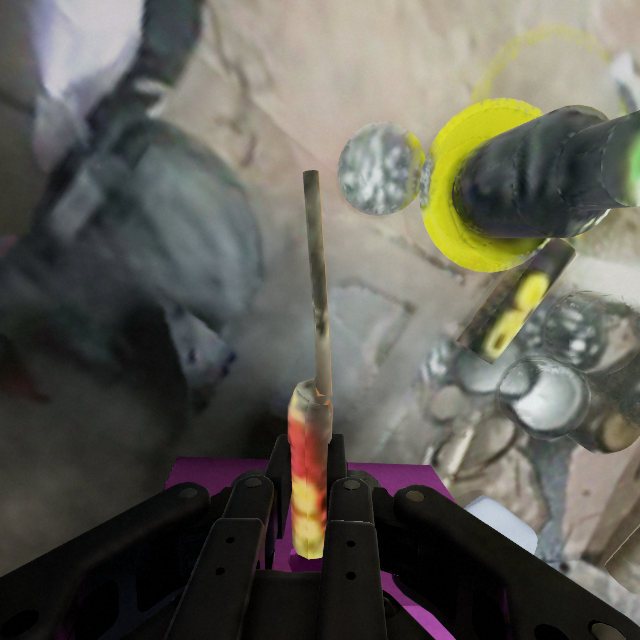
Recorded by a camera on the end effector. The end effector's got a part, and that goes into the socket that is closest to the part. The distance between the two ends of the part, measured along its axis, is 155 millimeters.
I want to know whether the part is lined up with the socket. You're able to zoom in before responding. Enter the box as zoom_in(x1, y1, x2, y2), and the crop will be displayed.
zoom_in(180, 400, 410, 630)
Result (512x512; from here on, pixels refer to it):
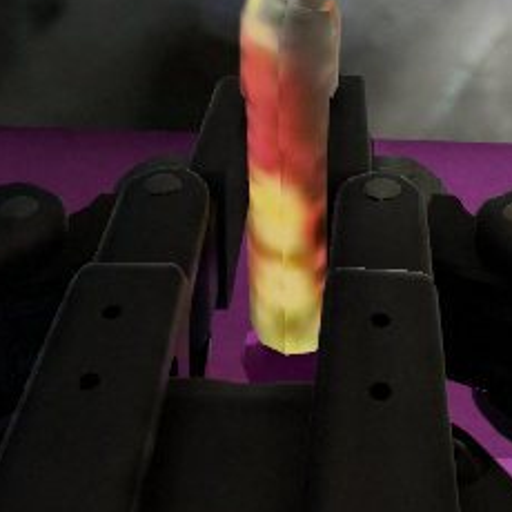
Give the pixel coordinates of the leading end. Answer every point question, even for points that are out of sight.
(296, 316)
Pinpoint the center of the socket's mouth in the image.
(287, 357)
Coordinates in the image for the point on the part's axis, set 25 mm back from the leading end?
(292, 207)
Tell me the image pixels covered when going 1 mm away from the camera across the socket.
4.0
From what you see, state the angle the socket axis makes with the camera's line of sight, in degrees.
45
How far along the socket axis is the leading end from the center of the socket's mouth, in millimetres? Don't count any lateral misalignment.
13.9 mm
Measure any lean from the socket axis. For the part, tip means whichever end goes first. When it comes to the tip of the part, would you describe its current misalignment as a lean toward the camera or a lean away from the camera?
Away
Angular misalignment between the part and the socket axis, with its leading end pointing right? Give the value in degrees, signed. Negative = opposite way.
8
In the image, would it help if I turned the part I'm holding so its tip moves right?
No
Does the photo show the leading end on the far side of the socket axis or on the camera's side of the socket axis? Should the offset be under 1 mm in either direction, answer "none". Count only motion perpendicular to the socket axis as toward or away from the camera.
Camera's side
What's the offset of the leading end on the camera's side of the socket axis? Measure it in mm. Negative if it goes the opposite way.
4.0
